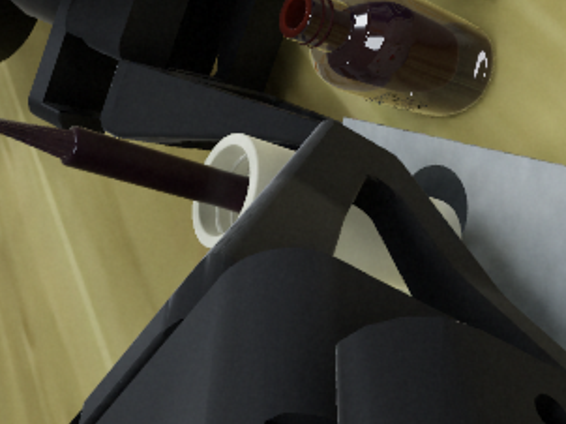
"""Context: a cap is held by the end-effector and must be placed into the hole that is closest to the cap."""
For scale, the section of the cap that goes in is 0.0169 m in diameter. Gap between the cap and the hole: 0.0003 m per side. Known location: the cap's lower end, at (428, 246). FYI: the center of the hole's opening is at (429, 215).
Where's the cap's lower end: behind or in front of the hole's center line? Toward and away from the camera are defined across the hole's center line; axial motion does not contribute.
in front
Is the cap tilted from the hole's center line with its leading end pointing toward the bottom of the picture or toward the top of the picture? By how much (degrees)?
down, 3°
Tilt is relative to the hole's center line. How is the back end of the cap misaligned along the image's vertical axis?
Tilted up
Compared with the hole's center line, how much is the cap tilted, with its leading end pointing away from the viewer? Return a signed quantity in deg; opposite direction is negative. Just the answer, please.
-4
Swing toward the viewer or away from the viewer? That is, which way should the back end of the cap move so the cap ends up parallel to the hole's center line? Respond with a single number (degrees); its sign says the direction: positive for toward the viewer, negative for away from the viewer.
4
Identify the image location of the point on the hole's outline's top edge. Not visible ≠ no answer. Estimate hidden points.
(439, 165)
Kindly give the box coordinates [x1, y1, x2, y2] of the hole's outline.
[393, 164, 467, 265]
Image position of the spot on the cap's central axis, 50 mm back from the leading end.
(165, 174)
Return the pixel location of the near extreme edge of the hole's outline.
(466, 222)
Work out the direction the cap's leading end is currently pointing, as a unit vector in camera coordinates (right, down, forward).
[0.77, 0.26, 0.58]
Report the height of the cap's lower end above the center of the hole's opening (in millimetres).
1.6 mm
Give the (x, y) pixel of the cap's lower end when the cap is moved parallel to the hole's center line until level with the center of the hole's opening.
(435, 247)
